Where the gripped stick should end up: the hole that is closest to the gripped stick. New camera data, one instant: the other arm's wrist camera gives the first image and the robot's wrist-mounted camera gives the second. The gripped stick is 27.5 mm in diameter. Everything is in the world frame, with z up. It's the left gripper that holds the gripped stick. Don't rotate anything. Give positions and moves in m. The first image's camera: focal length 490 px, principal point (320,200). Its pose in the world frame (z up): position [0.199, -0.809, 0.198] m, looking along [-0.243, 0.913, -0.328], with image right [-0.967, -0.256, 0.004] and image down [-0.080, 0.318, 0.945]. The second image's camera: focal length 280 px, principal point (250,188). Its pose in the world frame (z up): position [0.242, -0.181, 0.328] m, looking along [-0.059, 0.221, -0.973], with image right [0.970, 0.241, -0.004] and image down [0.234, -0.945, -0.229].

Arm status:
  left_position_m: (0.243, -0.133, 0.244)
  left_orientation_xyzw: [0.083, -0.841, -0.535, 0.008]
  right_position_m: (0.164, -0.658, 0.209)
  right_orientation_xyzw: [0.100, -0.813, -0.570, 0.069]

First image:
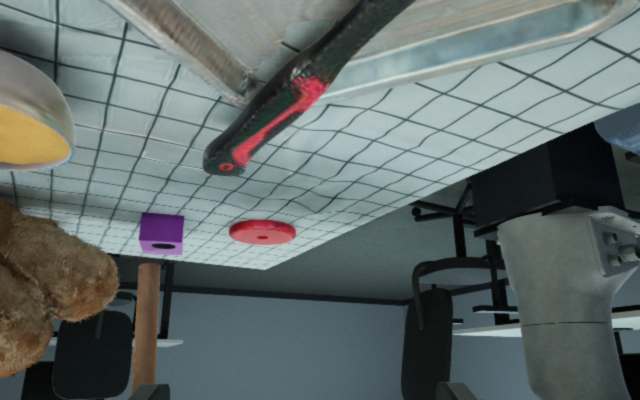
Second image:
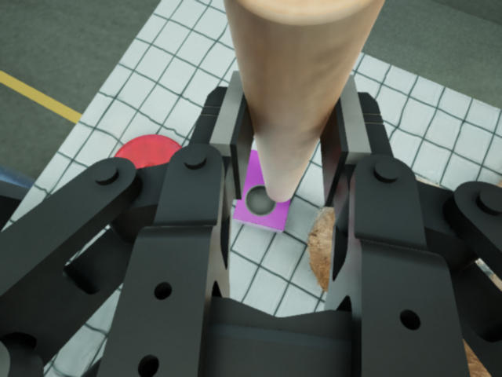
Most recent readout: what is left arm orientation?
[0.083, -0.841, -0.535, 0.008]
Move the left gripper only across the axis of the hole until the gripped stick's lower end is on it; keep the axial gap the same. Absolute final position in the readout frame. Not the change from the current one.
(0.227, -0.144, 0.244)
